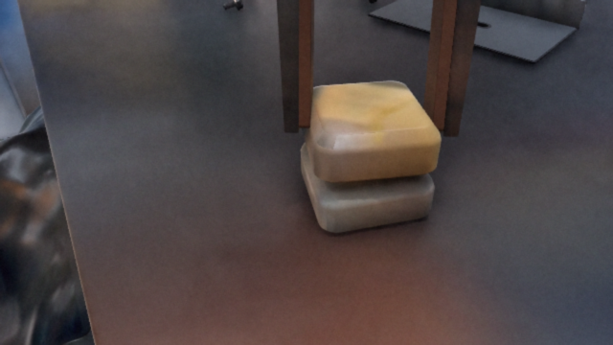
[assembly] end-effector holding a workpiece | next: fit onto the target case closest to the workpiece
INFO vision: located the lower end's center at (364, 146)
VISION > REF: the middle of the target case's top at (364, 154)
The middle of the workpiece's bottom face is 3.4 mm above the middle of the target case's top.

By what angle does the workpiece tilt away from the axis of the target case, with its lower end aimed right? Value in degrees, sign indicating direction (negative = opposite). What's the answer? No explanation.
0
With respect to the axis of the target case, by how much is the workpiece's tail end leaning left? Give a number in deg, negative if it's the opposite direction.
0
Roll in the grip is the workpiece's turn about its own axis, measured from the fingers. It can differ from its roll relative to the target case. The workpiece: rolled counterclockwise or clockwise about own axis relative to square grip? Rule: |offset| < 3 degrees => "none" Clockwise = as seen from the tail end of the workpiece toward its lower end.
Counterclockwise
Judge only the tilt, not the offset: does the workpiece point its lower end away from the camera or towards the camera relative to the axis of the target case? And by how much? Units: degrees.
Towards, 3 degrees
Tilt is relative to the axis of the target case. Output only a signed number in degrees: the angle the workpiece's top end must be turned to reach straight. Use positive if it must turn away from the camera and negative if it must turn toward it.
-3
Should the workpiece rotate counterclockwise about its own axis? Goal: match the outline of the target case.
Yes
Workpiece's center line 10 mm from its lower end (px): (366, 115)
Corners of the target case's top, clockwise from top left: (304, 133), (395, 121), (433, 178), (327, 195)
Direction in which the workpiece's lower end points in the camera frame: [0.01, 0.81, 0.58]
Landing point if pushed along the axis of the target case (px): (363, 156)
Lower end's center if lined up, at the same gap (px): (365, 145)
